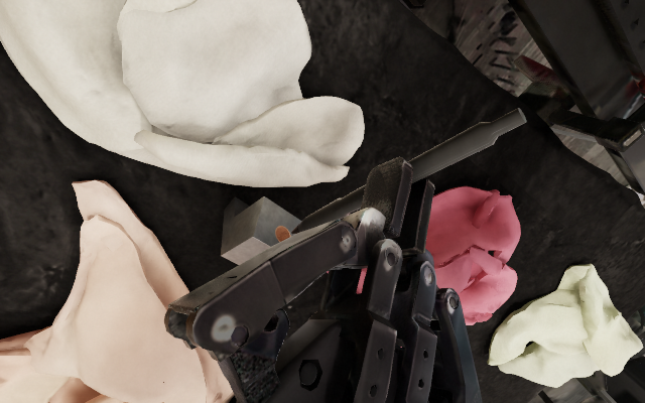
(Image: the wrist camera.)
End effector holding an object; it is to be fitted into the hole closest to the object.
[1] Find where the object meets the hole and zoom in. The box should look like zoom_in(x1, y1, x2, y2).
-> zoom_in(230, 180, 340, 290)
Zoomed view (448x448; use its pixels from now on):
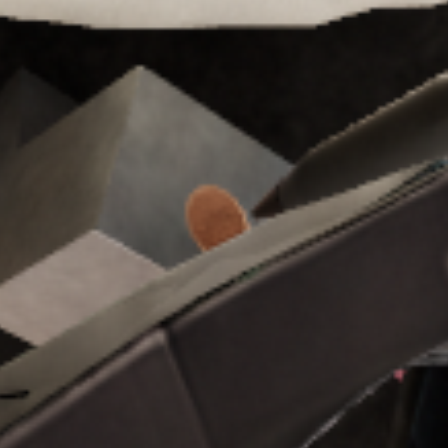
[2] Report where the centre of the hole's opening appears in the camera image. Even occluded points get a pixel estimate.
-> (218, 223)
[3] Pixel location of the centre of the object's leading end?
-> (257, 214)
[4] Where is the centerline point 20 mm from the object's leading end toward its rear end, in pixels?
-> (332, 175)
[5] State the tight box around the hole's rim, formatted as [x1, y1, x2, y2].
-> [189, 189, 245, 257]
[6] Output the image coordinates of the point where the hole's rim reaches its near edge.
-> (195, 235)
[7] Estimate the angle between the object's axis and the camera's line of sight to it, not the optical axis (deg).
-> 40
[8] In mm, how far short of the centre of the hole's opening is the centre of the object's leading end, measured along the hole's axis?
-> 8.4 mm
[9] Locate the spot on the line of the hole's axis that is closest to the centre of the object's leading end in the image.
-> (250, 204)
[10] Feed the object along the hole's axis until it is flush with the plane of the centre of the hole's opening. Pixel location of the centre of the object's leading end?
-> (224, 232)
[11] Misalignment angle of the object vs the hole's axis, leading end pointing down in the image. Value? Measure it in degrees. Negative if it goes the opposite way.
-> -1
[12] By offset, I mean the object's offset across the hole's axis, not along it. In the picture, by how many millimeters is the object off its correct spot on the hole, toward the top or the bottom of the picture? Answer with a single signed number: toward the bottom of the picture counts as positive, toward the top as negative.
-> +1.8 mm
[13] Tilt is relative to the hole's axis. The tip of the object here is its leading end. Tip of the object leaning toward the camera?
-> No
